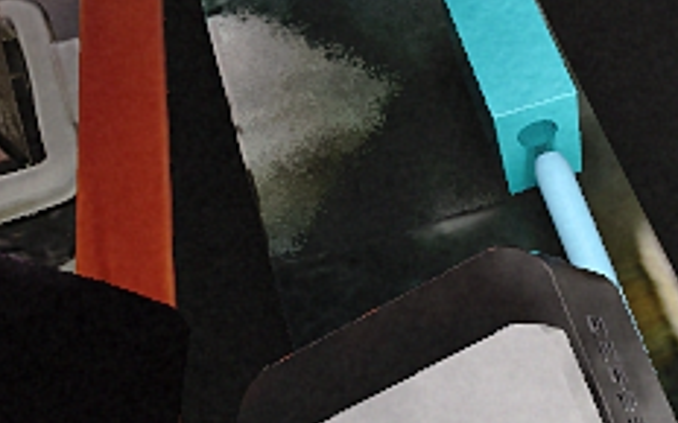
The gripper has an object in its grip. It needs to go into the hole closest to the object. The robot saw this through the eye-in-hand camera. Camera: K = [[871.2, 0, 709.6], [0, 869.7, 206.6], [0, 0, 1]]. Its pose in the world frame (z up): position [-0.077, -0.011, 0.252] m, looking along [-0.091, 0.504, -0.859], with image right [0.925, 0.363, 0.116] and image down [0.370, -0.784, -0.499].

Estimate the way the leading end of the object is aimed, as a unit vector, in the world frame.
[-0.72, 0.68, 0.12]
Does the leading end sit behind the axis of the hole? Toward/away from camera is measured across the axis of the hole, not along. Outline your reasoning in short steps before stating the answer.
Leading end at (547, 158), hole at (537, 133)
Gap along the axis ≈ 6.6 mm
Pushed straight in, it lands at (538, 138)
Its miss has a component of 5.0 px away from the viewer
Scale that way ≈ 2.2 px/mm
Offset = 5.0 / 2.2 = 2.3 mm
Final answer: yes
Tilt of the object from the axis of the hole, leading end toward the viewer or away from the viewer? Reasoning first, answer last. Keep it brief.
Leading end at (547, 158)
30 mm back along its center line: (590, 264)
If it were straight, that would be at (590, 258)
The difference has a component of 6.2 px away from the viewer
At about 1.75 px/mm, that's 6.2 / 1.75 = 3.5 mm
Its rear end leans asin(3.5 / 30) = 7° that way, so its leading end points toward the viewer
Final answer: toward
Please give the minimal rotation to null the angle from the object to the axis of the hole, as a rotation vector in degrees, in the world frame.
[-5, -5, 0]
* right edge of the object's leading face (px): (562, 153)
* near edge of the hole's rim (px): (532, 122)
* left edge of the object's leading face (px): (532, 164)
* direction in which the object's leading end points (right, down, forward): [-0.40, -0.86, 0.31]
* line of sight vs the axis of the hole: 56°
